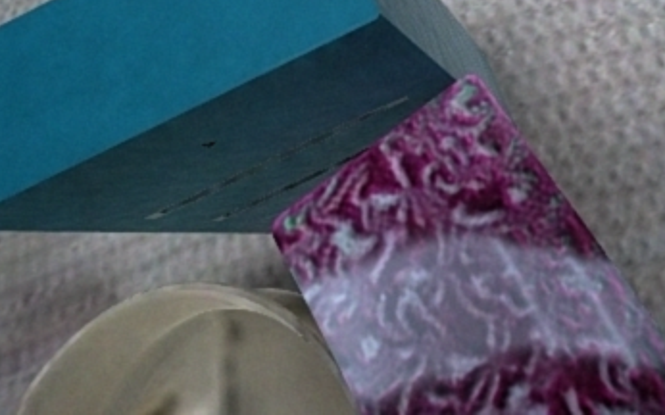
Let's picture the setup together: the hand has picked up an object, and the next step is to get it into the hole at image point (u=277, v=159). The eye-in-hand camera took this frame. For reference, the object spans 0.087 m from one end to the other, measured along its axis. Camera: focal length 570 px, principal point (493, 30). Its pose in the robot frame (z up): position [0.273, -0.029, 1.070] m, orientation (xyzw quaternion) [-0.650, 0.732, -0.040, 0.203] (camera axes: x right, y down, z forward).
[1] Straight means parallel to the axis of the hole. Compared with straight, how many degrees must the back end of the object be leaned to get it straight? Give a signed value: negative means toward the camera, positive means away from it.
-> +4°
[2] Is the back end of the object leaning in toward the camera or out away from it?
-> toward
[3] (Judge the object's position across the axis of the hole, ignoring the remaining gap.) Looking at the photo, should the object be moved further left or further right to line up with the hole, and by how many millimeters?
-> Further left, 19.7 mm
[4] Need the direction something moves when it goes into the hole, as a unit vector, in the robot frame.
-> [0.95, 0.31, 0.00]
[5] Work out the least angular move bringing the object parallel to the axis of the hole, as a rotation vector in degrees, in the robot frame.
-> [-1, 2, -13]
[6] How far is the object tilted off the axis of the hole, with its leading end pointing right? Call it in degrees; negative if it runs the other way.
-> -12
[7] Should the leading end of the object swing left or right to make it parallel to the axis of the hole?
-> Right
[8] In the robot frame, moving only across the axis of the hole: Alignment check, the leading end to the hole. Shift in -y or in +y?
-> +y
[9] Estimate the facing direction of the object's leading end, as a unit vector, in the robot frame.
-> [0.86, 0.51, 0.04]
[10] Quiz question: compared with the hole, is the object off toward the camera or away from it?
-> Toward it
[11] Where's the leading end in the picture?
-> (370, 146)
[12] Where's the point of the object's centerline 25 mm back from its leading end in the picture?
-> (429, 245)
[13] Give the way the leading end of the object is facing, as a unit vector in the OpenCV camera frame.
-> [-0.56, -0.74, 0.37]
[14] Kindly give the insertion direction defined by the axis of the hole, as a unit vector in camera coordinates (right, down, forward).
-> [-0.37, -0.84, 0.40]
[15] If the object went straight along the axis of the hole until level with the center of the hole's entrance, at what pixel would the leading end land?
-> (363, 123)
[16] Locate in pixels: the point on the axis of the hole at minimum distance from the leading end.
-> (283, 183)
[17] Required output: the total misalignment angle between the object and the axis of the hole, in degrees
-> 13
